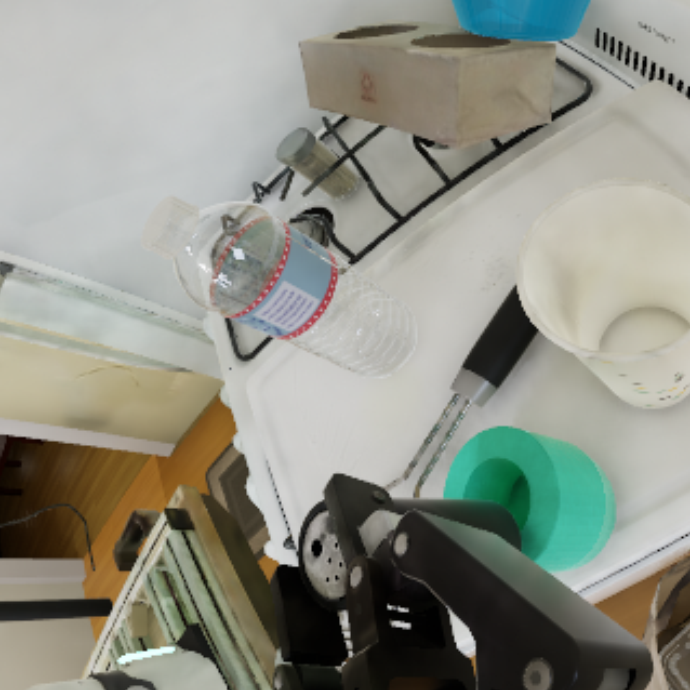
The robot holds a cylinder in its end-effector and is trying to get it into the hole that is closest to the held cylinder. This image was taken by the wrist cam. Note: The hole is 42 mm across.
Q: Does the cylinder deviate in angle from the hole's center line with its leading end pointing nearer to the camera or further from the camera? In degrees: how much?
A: Further, 8 degrees
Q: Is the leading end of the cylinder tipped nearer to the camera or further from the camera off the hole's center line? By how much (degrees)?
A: Further, 8 degrees
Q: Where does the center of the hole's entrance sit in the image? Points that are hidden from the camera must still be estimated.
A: (494, 501)
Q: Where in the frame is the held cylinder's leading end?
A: (485, 543)
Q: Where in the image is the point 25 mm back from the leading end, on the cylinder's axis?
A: (452, 545)
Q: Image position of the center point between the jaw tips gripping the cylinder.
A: (324, 531)
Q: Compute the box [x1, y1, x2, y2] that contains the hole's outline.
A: [463, 457, 530, 545]
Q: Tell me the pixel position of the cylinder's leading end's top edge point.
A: (486, 499)
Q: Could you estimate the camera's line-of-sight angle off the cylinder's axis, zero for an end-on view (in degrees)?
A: 34 degrees
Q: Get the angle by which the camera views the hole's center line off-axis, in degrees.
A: 40 degrees
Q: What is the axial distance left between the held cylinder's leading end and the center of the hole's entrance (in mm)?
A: 6.1 mm
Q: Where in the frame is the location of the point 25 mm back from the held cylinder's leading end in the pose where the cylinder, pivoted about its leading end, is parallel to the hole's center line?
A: (447, 543)
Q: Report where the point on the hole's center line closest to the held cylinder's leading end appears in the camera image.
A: (486, 500)
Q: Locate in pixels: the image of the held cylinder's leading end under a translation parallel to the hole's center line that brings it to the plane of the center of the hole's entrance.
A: (493, 543)
